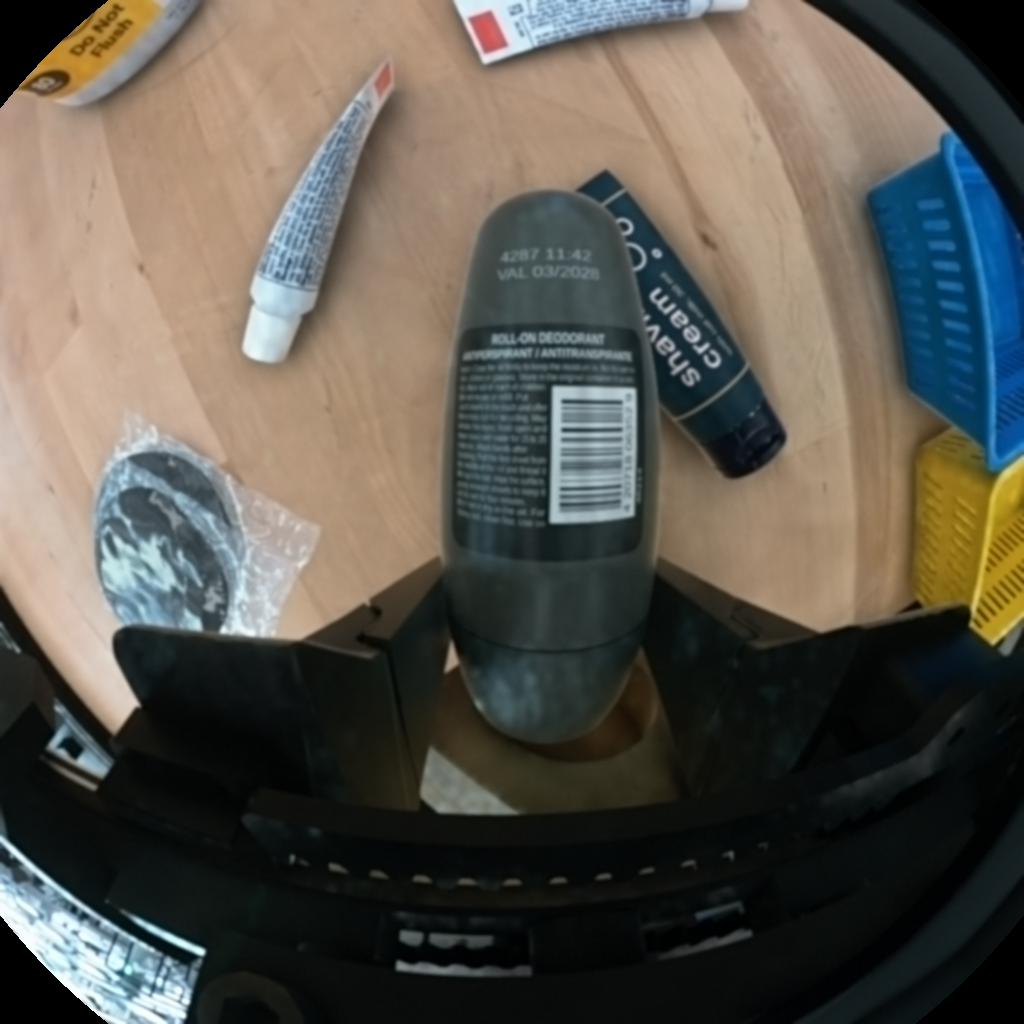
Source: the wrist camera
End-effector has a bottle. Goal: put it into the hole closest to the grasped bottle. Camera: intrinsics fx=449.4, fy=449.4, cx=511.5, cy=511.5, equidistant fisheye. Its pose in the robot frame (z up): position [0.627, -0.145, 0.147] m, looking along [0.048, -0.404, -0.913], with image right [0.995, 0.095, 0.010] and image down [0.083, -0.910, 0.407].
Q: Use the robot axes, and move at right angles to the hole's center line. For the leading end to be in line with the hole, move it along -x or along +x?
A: +x
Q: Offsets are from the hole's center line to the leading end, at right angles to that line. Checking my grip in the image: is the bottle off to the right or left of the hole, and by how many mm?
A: Left, 7.6 mm
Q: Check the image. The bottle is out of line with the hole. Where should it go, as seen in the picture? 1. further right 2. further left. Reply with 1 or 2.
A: 1
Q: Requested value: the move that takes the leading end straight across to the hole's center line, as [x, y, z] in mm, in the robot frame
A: [8.2, 1.0, -4.1]
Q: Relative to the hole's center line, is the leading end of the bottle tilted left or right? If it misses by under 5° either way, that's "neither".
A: neither
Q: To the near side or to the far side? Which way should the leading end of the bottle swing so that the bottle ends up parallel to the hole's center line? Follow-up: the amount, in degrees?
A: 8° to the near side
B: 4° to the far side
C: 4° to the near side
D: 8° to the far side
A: D
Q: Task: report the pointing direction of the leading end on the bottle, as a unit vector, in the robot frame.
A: [0.10, -0.99, 0.14]
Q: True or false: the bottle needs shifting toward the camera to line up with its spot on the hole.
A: False
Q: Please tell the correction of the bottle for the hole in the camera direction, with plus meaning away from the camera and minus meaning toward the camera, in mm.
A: +5.2 mm
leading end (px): (544, 702)
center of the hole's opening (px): (574, 694)
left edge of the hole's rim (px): (491, 689)
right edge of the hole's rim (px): (656, 696)
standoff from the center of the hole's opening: 2.2 mm
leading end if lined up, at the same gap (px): (575, 689)
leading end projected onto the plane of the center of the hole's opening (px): (543, 708)
